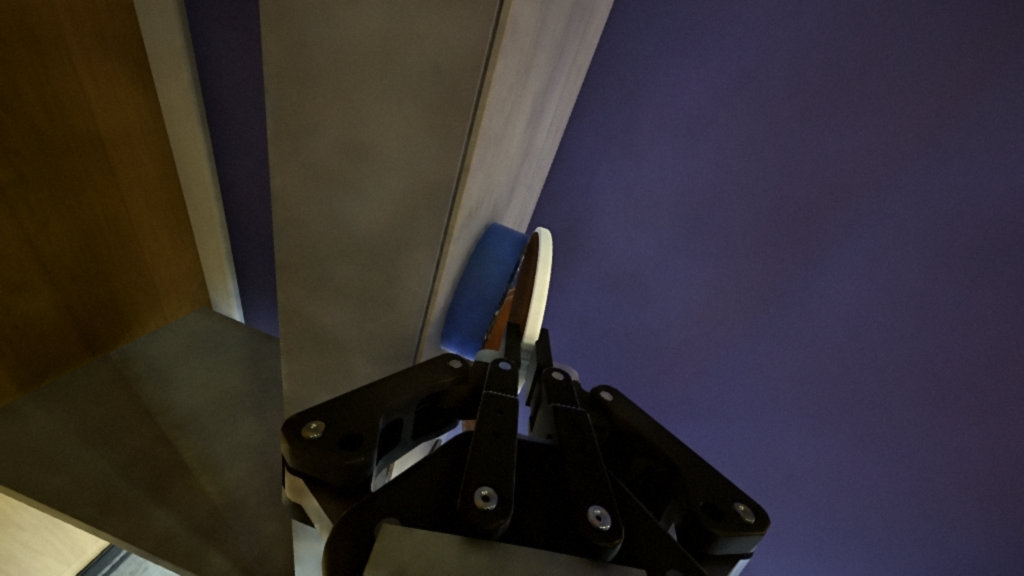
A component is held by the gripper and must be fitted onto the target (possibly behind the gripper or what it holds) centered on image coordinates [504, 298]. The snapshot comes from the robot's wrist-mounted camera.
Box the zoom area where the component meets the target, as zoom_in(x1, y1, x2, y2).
zoom_in(340, 170, 610, 440)
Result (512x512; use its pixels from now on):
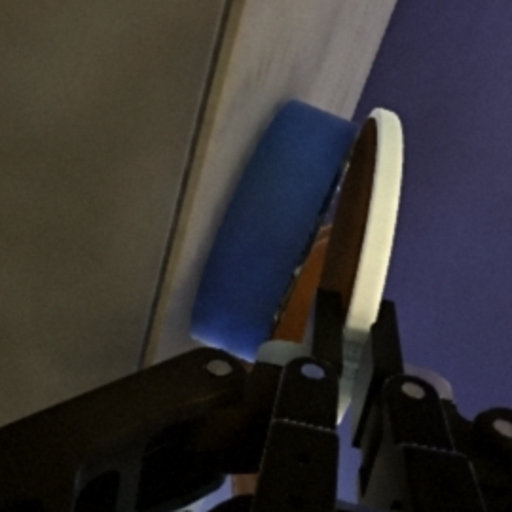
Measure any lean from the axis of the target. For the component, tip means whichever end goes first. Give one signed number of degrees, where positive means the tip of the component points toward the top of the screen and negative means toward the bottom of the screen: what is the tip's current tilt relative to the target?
-10
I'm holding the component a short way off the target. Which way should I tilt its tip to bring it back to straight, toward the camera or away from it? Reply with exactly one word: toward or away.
away
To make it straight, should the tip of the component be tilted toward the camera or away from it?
The tip should be tilted 5° away from the camera.
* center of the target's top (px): (312, 243)
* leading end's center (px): (335, 264)
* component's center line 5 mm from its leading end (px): (349, 268)
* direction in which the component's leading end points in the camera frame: [-0.97, -0.22, -0.07]
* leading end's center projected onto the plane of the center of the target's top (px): (305, 252)
